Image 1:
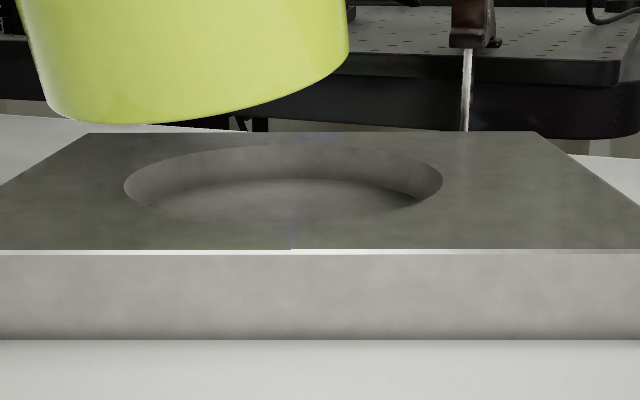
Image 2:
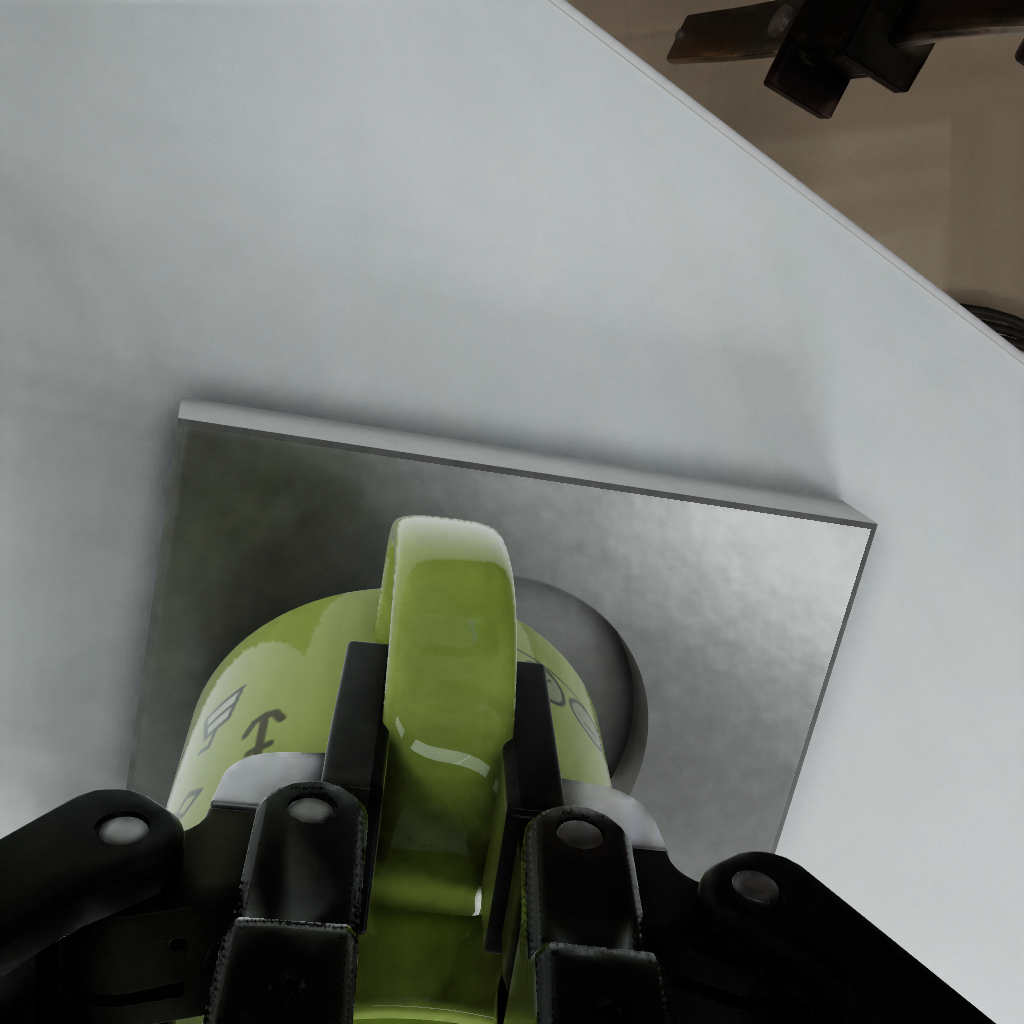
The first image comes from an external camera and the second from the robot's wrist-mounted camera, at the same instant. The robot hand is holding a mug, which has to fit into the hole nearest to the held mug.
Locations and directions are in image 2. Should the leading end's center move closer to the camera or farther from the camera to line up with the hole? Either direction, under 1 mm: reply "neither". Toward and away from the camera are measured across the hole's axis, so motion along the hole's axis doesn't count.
farther

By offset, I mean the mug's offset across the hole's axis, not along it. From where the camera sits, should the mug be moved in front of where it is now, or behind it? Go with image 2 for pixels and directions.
behind

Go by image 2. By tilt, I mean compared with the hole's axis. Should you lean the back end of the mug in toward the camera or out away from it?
toward

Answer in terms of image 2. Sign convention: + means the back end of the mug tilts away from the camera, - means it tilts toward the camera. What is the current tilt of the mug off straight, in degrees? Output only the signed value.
+7.3

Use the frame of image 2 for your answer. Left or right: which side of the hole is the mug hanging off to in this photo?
left

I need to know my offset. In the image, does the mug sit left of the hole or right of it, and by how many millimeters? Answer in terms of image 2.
Left of it, 16 mm

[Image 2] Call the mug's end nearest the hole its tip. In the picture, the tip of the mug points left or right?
right

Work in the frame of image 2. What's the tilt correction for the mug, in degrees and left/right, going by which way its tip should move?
11.1° left

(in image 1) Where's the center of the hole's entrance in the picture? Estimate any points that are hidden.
[284, 176]

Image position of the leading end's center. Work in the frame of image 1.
[200, 68]

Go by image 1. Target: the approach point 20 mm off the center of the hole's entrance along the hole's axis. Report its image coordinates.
[283, 103]

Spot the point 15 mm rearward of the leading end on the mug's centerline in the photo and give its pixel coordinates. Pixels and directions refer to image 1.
[189, 14]

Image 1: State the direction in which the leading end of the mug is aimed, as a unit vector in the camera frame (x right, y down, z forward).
[0.13, 0.88, 0.45]

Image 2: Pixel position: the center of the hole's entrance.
[472, 745]

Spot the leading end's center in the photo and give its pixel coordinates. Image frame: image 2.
[397, 759]

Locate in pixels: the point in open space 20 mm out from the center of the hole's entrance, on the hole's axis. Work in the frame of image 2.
[489, 791]

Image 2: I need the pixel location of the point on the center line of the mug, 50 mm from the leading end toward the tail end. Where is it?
[388, 955]

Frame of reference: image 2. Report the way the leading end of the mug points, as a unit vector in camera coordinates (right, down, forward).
[-0.05, -0.48, 0.88]

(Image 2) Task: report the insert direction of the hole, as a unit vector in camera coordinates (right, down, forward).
[-0.21, -0.32, 0.92]

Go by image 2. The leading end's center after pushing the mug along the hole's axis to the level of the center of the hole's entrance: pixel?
[381, 696]

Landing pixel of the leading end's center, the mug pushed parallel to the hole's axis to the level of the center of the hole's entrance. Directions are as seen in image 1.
[205, 167]
